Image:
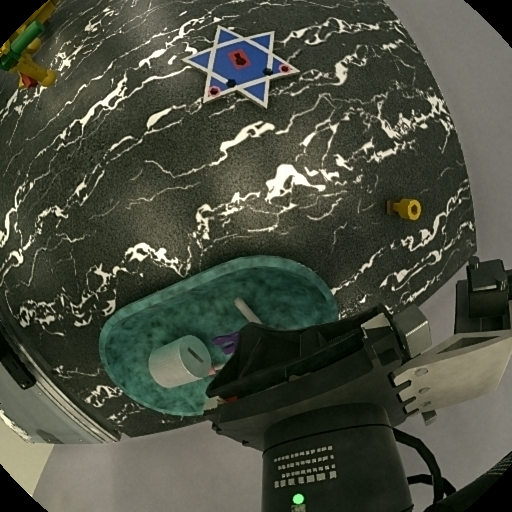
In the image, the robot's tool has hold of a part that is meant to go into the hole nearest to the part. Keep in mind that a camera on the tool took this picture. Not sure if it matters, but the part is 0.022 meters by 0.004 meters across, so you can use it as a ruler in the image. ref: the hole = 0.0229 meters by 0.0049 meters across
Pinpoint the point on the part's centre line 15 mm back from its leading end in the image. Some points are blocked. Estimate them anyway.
(232, 341)

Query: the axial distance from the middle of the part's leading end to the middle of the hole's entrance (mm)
22.6 mm

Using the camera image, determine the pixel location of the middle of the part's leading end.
(218, 347)

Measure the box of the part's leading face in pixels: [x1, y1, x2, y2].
[211, 338, 226, 355]

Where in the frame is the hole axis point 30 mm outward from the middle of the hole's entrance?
(221, 345)

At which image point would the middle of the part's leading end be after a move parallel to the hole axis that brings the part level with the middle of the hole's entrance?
(200, 354)

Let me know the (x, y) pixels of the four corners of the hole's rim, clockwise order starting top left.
(188, 346), (204, 361), (203, 365), (187, 350)

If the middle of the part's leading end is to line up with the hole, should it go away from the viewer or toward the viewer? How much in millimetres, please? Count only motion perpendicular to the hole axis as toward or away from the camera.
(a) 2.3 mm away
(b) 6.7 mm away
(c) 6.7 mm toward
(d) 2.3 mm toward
c

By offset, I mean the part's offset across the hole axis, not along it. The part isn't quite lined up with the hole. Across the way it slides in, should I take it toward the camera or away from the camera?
toward

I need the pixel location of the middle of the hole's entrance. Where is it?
(196, 356)
